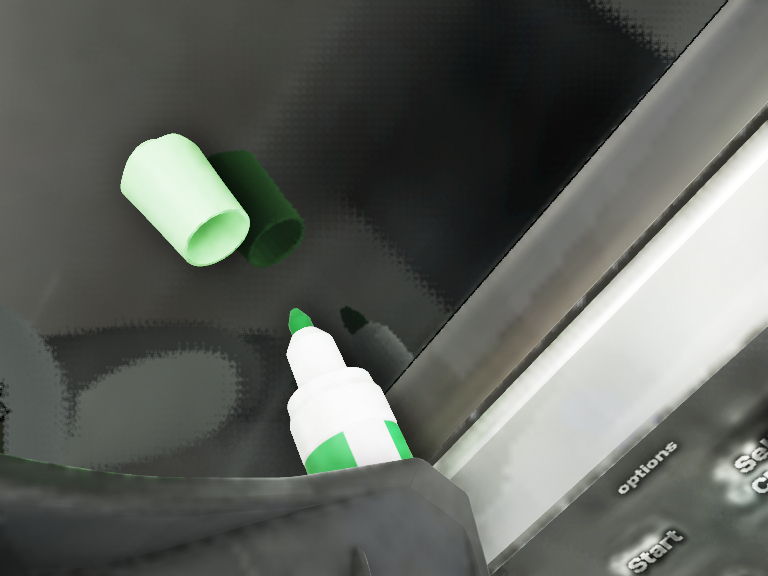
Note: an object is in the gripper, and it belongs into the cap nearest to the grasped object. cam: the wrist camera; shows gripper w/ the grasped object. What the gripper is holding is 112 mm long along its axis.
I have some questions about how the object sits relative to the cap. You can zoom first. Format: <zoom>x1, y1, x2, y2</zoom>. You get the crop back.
<zoom>120, 80, 430, 390</zoom>
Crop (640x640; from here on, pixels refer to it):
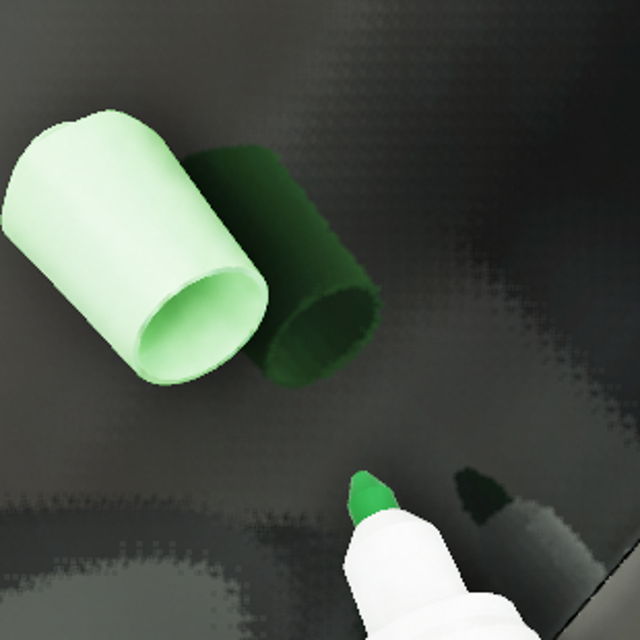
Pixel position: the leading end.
(359, 475)
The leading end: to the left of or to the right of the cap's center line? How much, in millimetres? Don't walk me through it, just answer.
2.5 mm right
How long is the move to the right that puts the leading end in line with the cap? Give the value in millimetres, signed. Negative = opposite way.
-2.5
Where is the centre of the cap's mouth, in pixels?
(201, 326)
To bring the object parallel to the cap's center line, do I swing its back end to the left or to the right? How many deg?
14° right
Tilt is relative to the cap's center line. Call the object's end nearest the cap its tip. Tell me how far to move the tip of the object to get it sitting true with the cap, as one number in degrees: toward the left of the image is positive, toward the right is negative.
14°
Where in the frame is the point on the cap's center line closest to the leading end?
(339, 493)
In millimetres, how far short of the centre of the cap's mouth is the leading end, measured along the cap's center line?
23.8 mm
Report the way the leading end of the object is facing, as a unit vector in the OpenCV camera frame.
[-0.40, -0.75, 0.52]
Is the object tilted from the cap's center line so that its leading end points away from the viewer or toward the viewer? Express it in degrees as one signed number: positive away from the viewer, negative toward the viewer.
8
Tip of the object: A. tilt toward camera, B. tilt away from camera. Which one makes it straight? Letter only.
A
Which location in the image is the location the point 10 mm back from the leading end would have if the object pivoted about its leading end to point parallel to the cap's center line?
(423, 551)
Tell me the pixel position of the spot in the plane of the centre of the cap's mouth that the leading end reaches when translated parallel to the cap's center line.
(221, 310)
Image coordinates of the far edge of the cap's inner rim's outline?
(227, 356)
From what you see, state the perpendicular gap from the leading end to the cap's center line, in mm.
2.5
